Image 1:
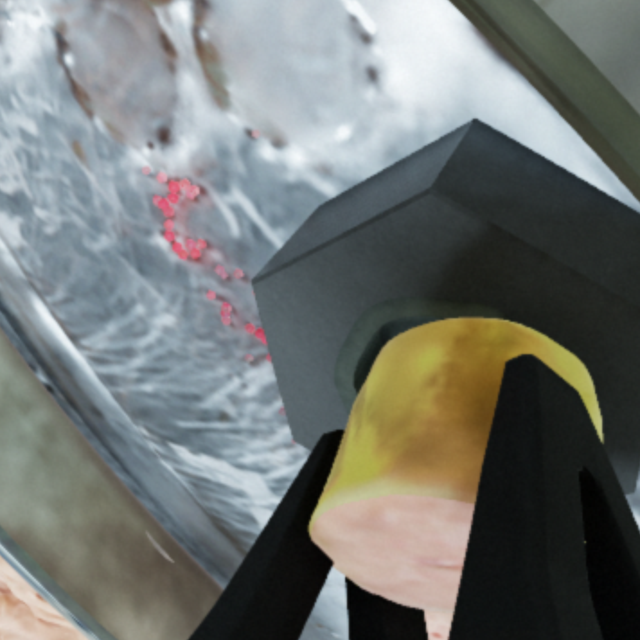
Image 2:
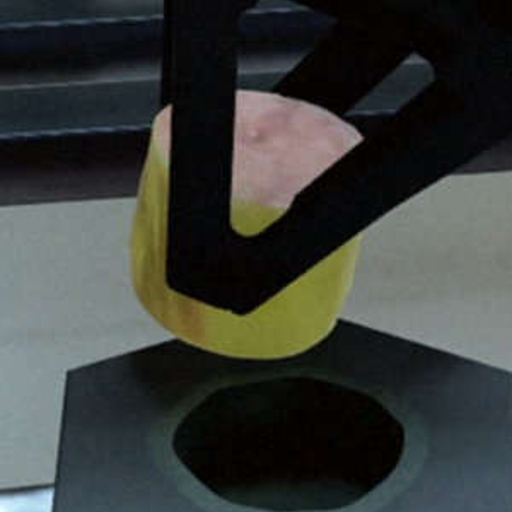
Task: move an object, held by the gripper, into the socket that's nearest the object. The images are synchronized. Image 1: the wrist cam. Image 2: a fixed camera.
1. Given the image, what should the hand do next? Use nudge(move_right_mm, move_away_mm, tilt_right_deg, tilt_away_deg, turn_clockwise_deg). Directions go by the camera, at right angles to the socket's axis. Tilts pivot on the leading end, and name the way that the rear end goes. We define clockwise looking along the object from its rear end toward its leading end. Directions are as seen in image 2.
nudge(9.6, -18.3, -10, -1, 0)
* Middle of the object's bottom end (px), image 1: (482, 386)
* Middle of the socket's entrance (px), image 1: (447, 397)
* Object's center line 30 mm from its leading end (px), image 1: (452, 555)
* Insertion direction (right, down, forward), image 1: [0.31, -0.45, 0.84]
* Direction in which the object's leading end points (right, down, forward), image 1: [0.20, -0.57, 0.80]
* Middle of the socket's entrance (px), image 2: (291, 443)
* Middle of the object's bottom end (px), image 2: (234, 309)
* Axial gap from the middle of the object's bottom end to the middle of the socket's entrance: 15 mm
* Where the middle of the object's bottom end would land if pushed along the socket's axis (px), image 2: (234, 382)
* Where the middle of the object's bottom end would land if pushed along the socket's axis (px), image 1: (501, 331)
